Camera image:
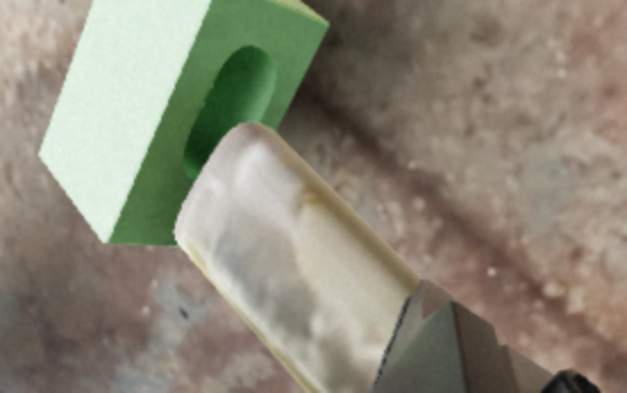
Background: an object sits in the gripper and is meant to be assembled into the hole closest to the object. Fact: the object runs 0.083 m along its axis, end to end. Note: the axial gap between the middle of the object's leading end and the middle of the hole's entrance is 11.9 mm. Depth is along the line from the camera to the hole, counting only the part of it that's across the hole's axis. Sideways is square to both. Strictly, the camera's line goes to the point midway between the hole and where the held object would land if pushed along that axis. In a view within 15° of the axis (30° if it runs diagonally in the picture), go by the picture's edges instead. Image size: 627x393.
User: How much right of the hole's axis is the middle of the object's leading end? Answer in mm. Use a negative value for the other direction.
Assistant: -8.6

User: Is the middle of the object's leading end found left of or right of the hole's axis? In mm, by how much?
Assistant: left, 8.6 mm

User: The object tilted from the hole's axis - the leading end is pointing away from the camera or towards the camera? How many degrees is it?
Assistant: towards, 7 degrees

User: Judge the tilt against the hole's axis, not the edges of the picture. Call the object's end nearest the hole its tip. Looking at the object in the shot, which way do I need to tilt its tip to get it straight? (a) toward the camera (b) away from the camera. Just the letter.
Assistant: b

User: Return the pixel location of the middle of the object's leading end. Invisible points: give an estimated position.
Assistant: [218, 182]

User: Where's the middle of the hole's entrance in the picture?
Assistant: [230, 118]

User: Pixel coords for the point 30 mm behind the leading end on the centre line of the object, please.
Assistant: [340, 311]

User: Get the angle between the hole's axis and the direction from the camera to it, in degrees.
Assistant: 45 degrees

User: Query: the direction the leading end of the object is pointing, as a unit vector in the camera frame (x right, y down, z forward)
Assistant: [-0.65, -0.67, 0.35]

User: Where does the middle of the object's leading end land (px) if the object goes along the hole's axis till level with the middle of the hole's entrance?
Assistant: [181, 142]
